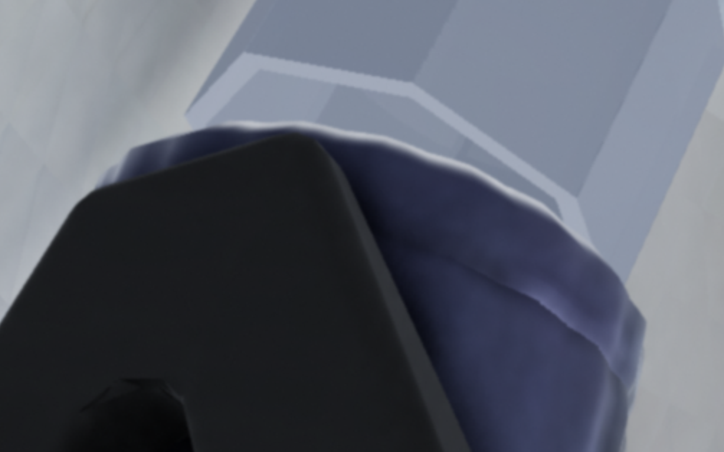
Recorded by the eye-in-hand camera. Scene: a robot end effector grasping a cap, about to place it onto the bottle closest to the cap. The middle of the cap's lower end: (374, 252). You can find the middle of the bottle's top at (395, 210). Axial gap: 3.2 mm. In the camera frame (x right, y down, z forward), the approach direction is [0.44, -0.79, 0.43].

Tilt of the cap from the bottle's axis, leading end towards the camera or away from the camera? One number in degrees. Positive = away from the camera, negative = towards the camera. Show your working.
If it were straight, the cap would be seen about 65° from end-on
It's seen about 66° from end-on
Its back end leans 66 - 65 = 1° away from the camera, so its leading end points towards the camera
So: -1
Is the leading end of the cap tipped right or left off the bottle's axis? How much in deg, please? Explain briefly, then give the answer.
Leading end at (374, 252)
10 mm back along its center line: (329, 400)
If it were straight, that would be at (301, 388)
The difference has a component of 30.8 px right
At about 16.94 px/mm, that's 30.8 / 16.94 = 1.8 mm
Its back end leans asin(1.8 / 10) = 10° that way, so its leading end points left
So: 10 deg left
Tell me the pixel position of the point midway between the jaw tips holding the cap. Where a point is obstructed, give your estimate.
(359, 323)
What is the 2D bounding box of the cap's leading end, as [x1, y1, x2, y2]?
[120, 105, 642, 370]
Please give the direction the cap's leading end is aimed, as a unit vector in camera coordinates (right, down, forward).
[0.28, -0.86, 0.42]
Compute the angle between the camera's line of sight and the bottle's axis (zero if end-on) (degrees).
63
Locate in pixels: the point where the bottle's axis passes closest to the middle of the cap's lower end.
(373, 251)
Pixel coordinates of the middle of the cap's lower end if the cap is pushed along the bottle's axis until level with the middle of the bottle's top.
(396, 212)
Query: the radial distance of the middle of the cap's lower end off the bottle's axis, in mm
0.2
